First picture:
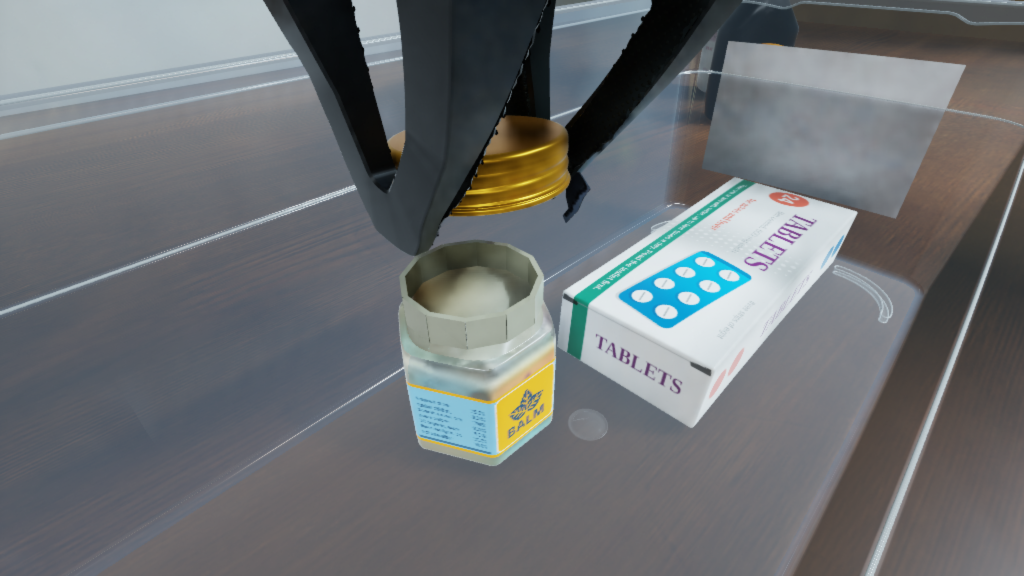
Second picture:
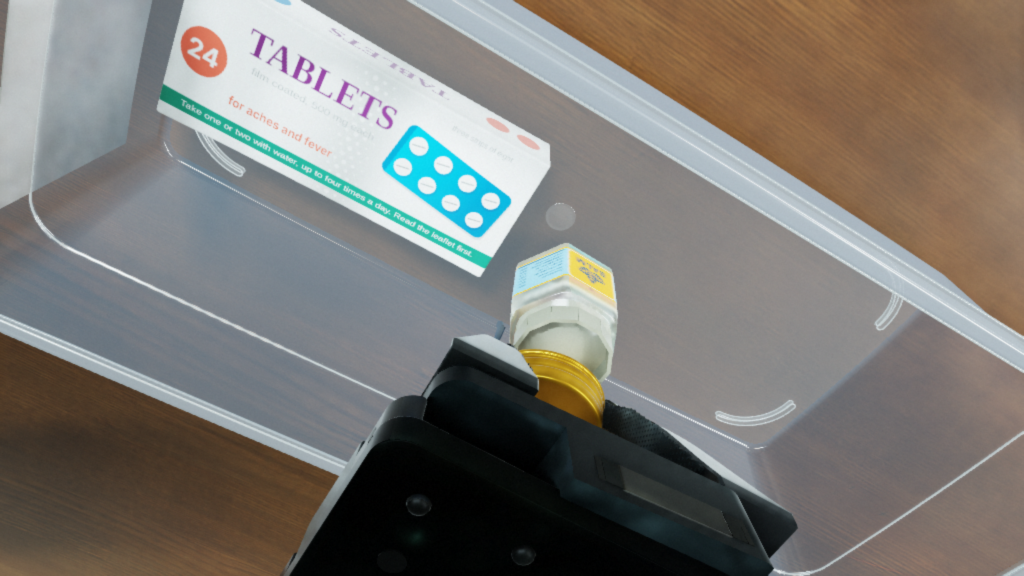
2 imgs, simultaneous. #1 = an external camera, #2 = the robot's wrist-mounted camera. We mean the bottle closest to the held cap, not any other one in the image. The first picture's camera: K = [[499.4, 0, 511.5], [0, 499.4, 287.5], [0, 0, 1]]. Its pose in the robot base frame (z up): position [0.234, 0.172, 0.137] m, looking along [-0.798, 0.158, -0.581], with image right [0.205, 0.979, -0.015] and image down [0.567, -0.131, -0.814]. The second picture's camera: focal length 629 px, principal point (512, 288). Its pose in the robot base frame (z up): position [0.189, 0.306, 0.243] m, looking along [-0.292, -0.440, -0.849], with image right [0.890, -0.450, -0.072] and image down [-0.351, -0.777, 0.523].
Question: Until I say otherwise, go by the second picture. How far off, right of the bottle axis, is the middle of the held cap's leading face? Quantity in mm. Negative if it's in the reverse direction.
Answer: -6.9

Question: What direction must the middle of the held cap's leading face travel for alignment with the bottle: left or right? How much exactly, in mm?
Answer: Right, 6.9 mm

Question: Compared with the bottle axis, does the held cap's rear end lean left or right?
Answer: Left

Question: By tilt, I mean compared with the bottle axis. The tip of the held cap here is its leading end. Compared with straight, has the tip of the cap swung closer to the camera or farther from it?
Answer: closer

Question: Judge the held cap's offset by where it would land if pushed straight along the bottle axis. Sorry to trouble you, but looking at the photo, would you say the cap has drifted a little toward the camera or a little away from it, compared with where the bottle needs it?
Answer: toward

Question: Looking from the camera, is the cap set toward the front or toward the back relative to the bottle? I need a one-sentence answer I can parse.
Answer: It is set toward the front.
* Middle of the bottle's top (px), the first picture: (471, 275)
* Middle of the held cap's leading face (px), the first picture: (480, 183)
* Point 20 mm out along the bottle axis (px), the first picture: (465, 201)
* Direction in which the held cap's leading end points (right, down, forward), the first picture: [0.06, 0.87, 0.50]
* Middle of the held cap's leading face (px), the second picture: (540, 397)
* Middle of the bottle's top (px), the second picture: (562, 360)
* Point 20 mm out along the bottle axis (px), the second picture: (561, 398)
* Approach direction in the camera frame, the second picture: [0.07, -0.52, 0.85]
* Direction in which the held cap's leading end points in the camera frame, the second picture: [0.15, -0.58, 0.80]
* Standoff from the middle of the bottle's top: 21.3 mm
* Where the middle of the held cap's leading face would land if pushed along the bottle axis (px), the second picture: (542, 356)
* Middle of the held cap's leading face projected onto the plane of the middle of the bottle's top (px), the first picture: (485, 261)
